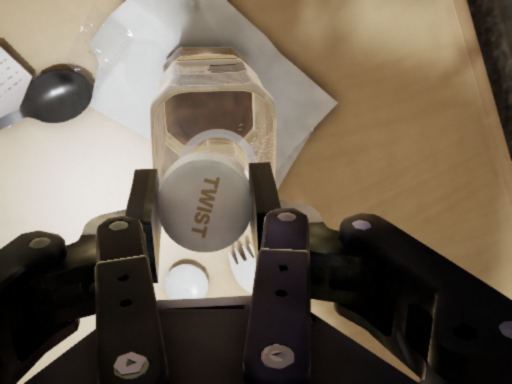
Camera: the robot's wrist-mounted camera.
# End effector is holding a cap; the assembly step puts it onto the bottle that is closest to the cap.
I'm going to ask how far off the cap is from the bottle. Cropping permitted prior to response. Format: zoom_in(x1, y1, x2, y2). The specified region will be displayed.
zoom_in(100, 110, 300, 310)
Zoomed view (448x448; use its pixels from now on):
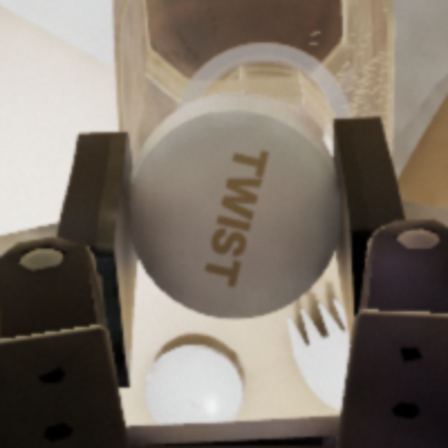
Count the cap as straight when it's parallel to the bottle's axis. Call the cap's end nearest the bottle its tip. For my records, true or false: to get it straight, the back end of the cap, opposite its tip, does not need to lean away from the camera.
False
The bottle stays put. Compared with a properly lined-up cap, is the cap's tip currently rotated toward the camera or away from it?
The tip is rotated 14° away from the camera.
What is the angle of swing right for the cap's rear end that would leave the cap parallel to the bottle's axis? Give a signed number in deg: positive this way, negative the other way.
0
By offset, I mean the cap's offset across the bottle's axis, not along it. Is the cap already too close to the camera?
Yes
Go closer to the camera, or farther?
Farther.
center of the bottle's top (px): (268, 165)
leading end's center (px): (234, 195)
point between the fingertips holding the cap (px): (235, 183)
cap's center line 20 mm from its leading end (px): (234, 212)
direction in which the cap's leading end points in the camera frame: [-0.09, -0.11, 0.99]
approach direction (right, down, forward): [-0.10, -0.34, 0.93]
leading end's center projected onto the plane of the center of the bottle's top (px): (232, 152)
